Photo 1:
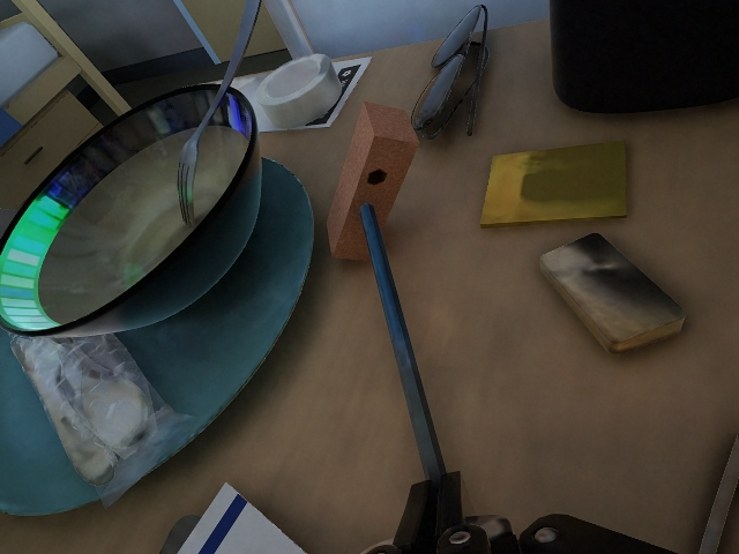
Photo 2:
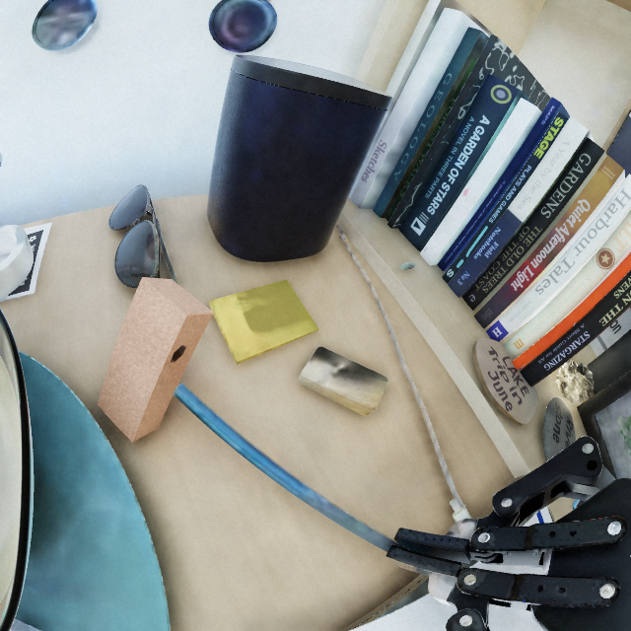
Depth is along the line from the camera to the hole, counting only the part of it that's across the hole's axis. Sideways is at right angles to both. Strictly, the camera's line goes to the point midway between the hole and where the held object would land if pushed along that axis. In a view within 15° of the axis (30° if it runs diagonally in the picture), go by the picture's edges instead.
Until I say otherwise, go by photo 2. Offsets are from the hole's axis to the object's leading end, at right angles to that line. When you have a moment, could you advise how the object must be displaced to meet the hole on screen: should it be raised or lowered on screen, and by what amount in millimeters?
Raised, 12.2 mm
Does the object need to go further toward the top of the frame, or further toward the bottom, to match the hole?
Further toward the top
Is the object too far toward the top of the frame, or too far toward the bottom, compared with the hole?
Too far toward the bottom
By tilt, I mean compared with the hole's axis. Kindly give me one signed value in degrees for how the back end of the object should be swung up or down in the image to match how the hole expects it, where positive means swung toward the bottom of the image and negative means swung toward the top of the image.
-3°
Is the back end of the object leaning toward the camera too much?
No
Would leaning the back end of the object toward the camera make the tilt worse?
No
